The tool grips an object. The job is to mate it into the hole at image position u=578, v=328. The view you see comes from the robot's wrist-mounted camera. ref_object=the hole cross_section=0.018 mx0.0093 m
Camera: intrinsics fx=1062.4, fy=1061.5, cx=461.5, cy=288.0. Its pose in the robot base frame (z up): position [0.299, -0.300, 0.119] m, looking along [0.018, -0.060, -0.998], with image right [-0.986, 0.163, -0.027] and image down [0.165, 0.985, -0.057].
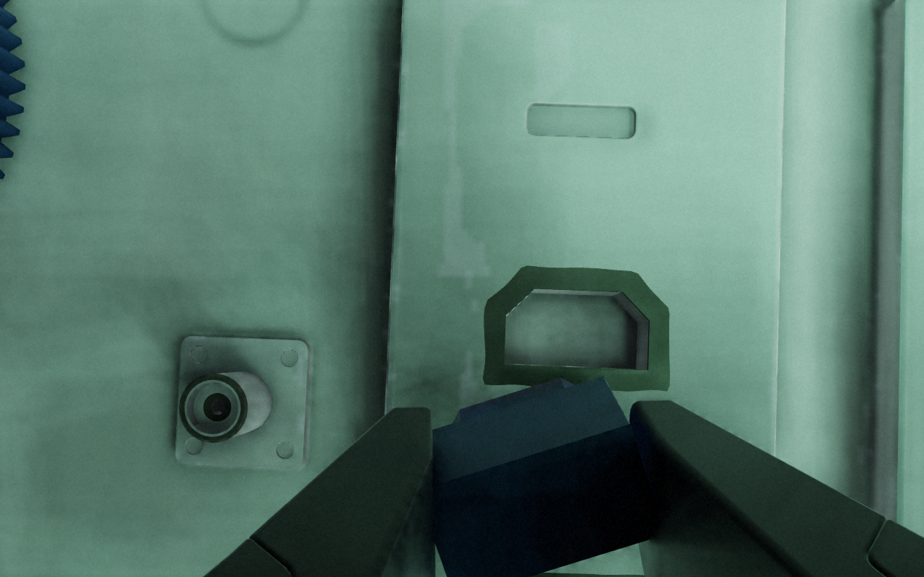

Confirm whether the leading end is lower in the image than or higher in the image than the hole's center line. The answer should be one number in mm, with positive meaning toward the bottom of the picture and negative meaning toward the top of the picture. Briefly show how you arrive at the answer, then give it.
Leading end at [519, 423], hole at [578, 328]
Gap along the axis ≈ 9.3 mm
Pushed straight in, it lands at [517, 417]
Its miss has a component of 89.5 px toward the bottom of the picture
Scale that way ≈ 7.82 px/mm
Offset = 89.5 / 7.82 = 11.4 mm
Final answer: 11.4
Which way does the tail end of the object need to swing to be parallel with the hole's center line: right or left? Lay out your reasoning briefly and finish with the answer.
Leading end at [519, 423]
20 mm back along its center line: [534, 486]
If it were straight, that would be at [525, 436]
The difference has a component of 10.0 px right
At about 9.95 px/mm, that's 10.0 / 9.95 = 1.0 mm
Its tail end leans asin(1.0 / 20) = 3° that way, so its leading end points left
Final answer: left
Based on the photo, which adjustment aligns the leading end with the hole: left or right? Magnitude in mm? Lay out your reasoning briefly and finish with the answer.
Leading end at [519, 423], hole at [578, 328]
Gap along the axis ≈ 9.3 mm
Pushed straight in, it lands at [517, 417]
Its miss has a component of 61.6 px left
Scale that way ≈ 7.82 px/mm
Offset = 61.6 / 7.82 = 7.9 mm
Final answer: right, 7.9 mm
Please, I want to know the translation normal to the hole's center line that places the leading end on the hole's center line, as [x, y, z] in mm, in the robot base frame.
[-9.6, -10.0, 0.0]
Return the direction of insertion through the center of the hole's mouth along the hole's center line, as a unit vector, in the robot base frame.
[0.00, 0.00, -1.00]
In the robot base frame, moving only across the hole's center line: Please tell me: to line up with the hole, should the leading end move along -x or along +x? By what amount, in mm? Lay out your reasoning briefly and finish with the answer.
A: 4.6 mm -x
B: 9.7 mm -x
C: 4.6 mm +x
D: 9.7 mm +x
Move right ≈ 7.9 mm, along [-0.99, 0.16, 0.00]
Move toward the bottom of the picture ≈ -11.5 mm, along [0.16, 0.99, 0.00]
x: 7.9 × -0.99 + -11.5 × 0.16 = -9.7 mm
Final answer: B
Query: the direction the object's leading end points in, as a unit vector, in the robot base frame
[0.01, -0.26, -0.97]
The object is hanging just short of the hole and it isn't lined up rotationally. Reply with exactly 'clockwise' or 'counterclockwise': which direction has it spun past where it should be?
counterclockwise
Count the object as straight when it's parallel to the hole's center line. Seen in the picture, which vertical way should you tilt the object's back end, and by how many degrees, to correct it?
Up, 15°
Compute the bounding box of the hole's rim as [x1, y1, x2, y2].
[506, 289, 649, 368]
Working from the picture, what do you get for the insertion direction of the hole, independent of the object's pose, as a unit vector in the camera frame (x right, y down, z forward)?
[0.03, 0.06, 1.00]
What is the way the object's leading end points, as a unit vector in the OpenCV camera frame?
[-0.02, -0.20, 0.98]
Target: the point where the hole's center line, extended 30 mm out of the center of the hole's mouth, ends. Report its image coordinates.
[603, 322]
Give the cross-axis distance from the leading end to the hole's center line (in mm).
13.9 mm
